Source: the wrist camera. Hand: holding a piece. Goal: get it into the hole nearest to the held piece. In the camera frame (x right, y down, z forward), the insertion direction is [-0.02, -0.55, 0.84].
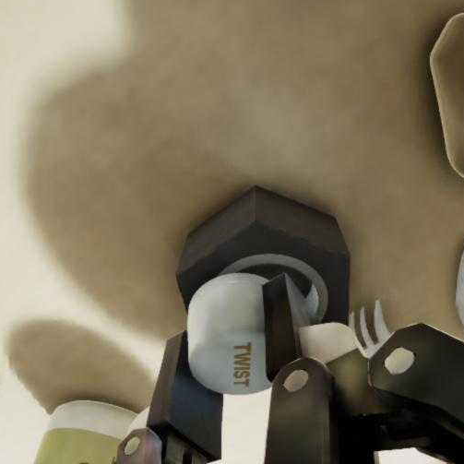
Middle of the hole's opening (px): [267, 306]
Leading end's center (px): [237, 313]
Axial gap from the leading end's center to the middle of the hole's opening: 2.0 mm
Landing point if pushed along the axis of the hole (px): [238, 309]
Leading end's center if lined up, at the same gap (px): [267, 310]

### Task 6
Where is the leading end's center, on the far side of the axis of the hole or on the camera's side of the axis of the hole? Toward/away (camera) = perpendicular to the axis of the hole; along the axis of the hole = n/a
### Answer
Far side

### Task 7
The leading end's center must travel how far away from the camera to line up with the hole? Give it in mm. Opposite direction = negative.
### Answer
-1.4

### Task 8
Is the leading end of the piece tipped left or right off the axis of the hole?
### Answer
Left

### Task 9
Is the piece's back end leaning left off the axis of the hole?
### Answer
No

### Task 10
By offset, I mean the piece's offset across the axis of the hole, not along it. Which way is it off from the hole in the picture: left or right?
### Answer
Left

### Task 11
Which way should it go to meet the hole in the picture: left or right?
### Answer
Right
